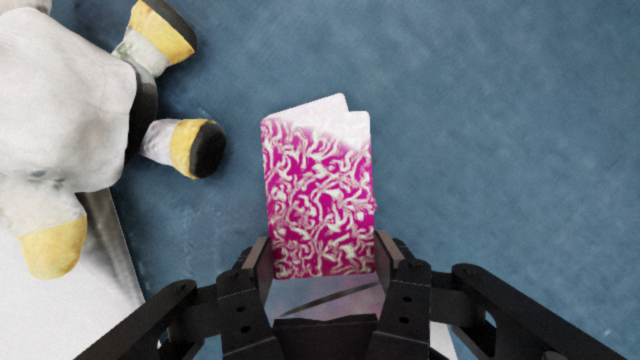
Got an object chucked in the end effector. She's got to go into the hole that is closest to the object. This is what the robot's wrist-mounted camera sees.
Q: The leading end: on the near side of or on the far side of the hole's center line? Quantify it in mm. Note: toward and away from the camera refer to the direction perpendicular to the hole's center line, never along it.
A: 1 mm to the far side

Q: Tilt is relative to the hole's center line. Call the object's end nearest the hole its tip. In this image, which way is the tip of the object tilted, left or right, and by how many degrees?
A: Left, 15 degrees

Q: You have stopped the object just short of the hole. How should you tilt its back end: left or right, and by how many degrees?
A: Left, 15°

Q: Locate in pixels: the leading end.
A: (324, 276)

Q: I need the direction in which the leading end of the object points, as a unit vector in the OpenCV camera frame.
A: [0.06, 0.99, 0.08]

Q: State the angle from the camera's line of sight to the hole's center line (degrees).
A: 63

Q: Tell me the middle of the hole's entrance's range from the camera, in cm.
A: 16.3 cm

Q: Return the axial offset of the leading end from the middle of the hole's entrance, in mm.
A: 12

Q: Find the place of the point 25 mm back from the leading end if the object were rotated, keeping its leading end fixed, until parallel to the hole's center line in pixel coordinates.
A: (309, 234)

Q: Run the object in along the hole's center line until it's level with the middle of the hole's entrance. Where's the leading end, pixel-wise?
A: (331, 296)
